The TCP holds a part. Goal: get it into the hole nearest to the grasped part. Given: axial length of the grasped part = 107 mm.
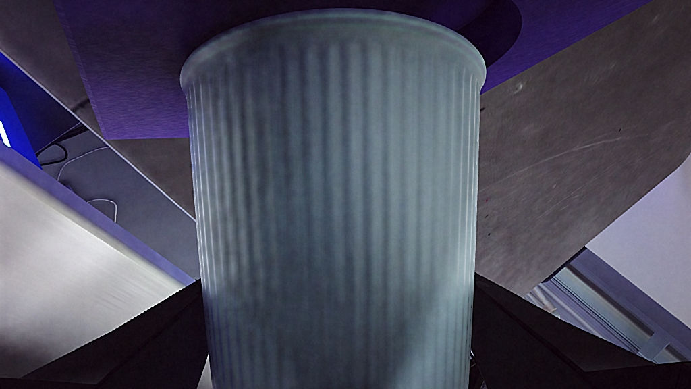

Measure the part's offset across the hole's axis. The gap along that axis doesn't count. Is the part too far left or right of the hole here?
left
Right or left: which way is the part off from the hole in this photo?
It's off to the left.
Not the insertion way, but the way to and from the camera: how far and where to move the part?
6.4 mm farther from the camera
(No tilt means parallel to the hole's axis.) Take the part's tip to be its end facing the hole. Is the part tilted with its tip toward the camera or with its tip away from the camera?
It's tilted 4° with its tip away from the camera.
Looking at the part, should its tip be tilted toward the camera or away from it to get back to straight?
toward
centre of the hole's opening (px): [364, 65]
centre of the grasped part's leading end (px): [332, 88]
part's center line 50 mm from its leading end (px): [337, 266]
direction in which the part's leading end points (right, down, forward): [-0.03, -0.98, 0.17]
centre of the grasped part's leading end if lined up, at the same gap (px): [367, 90]
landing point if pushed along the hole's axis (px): [329, 61]
